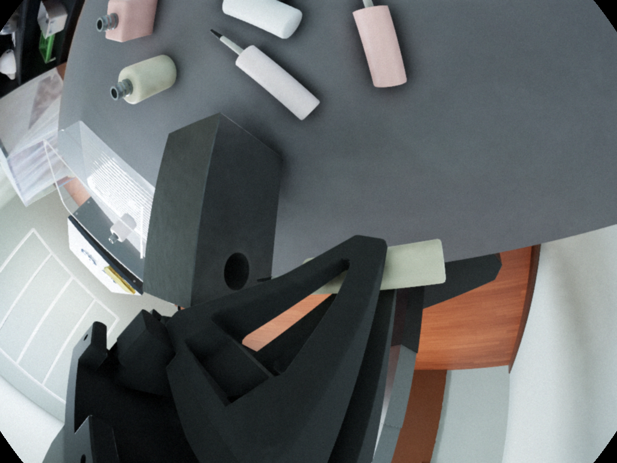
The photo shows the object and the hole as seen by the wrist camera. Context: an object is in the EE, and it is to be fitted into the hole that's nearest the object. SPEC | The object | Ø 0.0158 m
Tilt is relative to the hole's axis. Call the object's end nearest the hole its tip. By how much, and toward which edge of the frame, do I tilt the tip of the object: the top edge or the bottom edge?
9° toward the top edge
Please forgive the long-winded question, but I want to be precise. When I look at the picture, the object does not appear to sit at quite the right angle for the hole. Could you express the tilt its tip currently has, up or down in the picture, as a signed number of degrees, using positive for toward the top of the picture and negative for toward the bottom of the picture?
-9°
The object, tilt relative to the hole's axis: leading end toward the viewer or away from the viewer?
away
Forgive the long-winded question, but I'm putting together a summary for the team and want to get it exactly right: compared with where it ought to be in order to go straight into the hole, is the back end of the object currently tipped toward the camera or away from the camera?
Toward
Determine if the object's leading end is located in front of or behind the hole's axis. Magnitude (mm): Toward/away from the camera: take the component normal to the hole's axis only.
3.6 mm in front
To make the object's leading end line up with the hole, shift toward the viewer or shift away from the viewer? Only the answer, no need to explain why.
away
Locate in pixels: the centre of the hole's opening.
(237, 271)
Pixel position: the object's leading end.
(257, 280)
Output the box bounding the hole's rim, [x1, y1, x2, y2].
[224, 252, 249, 290]
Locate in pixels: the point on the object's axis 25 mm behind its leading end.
(299, 277)
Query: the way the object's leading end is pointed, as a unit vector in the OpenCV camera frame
[-0.85, 0.17, 0.50]
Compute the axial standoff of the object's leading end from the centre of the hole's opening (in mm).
17.5
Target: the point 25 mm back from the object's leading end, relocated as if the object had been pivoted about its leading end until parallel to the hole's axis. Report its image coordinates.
(302, 286)
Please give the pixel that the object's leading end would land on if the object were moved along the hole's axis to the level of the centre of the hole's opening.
(232, 276)
